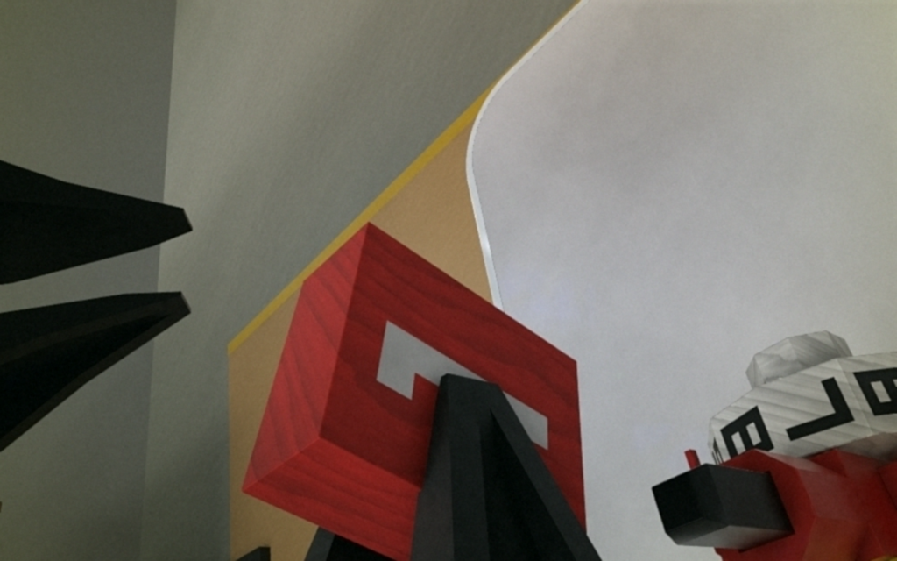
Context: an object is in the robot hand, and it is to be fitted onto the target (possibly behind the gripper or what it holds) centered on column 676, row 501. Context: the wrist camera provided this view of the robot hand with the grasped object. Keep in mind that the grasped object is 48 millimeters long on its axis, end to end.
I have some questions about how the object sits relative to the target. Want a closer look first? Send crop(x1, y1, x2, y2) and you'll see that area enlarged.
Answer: crop(330, 161, 730, 561)
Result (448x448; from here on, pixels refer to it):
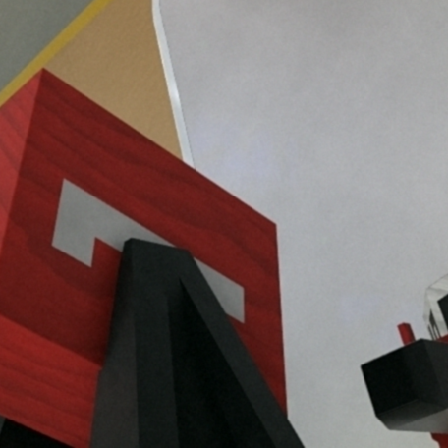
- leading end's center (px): (237, 352)
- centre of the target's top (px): (388, 381)
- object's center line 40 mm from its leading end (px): (26, 234)
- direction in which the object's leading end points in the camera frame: [0.75, 0.50, 0.42]
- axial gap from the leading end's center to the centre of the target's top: 28.1 mm
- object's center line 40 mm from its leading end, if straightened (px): (16, 324)
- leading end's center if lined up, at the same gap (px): (275, 368)
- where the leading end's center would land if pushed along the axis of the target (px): (349, 366)
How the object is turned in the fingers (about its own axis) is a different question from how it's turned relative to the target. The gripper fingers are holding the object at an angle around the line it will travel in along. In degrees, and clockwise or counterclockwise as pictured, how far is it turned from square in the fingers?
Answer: 5 degrees, counterclockwise
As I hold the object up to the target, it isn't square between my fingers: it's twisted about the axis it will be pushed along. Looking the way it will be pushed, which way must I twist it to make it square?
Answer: Clockwise
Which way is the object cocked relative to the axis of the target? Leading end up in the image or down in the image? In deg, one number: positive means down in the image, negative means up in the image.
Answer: 17
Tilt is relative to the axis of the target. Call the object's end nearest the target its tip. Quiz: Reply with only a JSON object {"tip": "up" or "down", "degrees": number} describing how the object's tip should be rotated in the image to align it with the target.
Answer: {"tip": "up", "degrees": 17}
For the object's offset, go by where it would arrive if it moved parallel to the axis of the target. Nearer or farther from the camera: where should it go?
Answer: nearer
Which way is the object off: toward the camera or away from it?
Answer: Away from the camera, 7.9 mm.
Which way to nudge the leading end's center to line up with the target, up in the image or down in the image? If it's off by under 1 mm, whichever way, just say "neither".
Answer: down
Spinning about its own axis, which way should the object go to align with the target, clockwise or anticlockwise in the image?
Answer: It should go clockwise.
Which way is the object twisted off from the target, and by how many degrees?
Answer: Counterclockwise, 5°
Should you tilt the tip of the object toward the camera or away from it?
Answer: away
